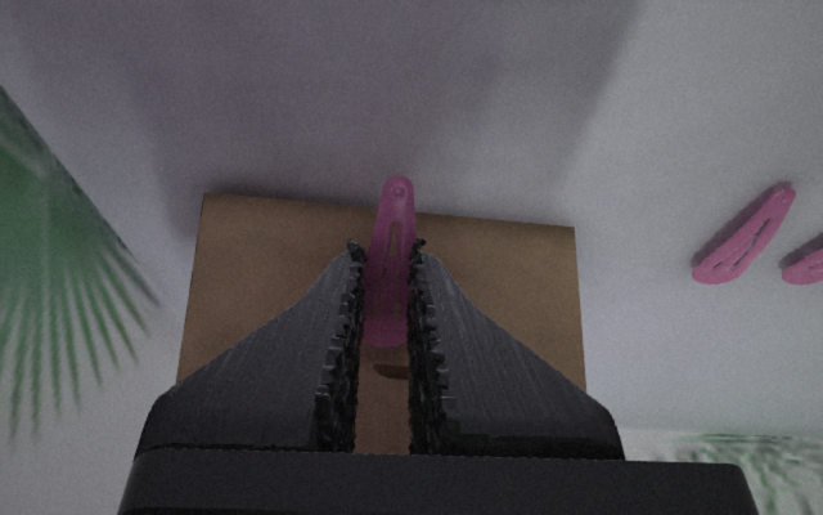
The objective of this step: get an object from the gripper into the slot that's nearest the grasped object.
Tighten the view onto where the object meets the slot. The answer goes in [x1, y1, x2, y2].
[230, 200, 470, 440]
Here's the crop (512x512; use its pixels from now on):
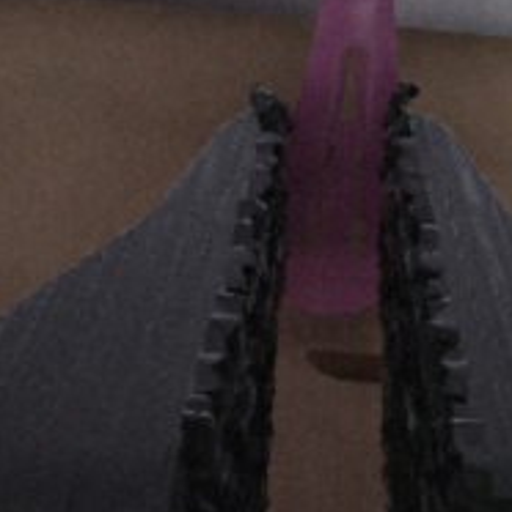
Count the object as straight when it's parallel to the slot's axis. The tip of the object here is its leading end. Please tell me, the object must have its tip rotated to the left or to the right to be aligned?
To the left.
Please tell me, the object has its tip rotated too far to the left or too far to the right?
Too far to the right.
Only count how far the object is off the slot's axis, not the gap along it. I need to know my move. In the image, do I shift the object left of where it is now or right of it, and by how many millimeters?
Right of it, 6.2 mm
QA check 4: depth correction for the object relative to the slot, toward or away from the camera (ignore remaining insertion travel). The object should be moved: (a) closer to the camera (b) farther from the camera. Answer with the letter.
a
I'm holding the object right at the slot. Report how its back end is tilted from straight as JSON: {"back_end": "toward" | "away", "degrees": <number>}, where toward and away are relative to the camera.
{"back_end": "away", "degrees": 18}
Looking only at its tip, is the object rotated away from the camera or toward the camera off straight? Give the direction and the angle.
Toward the camera, 18°
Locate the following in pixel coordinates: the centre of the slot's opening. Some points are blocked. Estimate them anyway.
(372, 368)
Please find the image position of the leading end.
(327, 313)
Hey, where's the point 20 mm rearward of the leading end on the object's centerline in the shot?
(341, 171)
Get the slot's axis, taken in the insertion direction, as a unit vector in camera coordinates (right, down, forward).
[-0.15, 0.45, 0.88]
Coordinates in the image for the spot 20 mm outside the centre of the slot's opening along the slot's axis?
(403, 296)
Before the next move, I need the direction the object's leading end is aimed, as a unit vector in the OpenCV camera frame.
[-0.09, 0.73, 0.68]
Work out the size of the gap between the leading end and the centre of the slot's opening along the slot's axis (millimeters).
5.9
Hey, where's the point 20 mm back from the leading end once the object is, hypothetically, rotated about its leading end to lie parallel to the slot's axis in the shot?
(355, 233)
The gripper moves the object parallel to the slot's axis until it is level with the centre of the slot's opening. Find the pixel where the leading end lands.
(320, 334)
